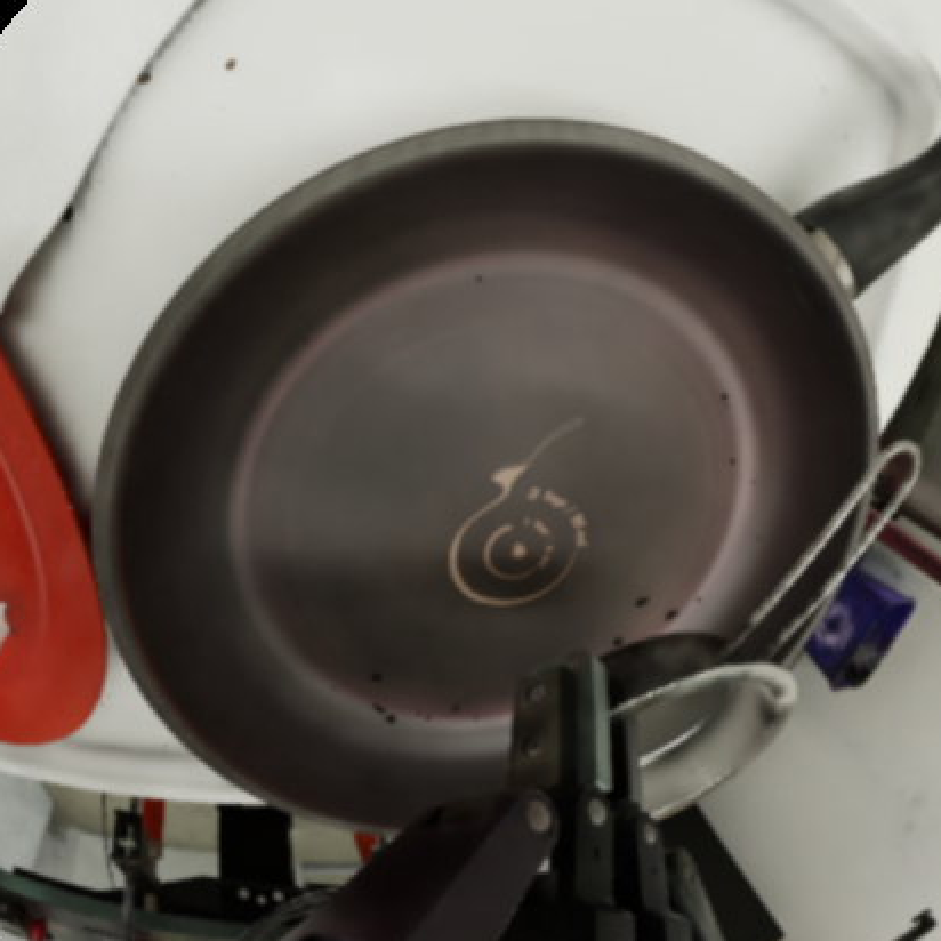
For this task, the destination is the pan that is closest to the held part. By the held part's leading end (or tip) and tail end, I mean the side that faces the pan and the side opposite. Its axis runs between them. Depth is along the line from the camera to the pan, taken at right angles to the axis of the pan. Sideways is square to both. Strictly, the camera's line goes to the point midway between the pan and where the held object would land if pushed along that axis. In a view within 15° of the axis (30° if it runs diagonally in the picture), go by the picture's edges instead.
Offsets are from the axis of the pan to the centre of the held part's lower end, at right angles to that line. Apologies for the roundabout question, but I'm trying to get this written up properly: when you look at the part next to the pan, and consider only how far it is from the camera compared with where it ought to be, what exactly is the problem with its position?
It's too far from the camera
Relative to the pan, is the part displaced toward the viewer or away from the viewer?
Away from the viewer
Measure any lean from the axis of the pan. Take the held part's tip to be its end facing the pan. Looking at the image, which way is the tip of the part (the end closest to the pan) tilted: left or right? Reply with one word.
right
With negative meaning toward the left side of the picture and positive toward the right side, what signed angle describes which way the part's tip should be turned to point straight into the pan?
-4.2°
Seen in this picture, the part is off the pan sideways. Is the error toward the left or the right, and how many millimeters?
Toward the right, 4.6 mm
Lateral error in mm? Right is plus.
4.6 mm
